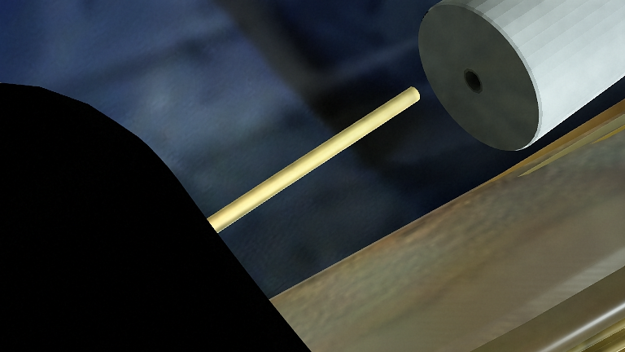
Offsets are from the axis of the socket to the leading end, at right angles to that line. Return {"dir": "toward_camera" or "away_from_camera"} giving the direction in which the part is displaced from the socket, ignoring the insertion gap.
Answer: {"dir": "away_from_camera"}
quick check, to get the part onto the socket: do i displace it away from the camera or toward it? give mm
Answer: toward the camera, 3.5 mm
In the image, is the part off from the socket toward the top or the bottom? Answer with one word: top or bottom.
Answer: top
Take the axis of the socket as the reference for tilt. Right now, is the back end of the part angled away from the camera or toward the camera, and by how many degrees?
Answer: Toward the camera, 5 degrees
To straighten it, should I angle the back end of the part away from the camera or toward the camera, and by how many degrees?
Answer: Away from the camera, 5 degrees
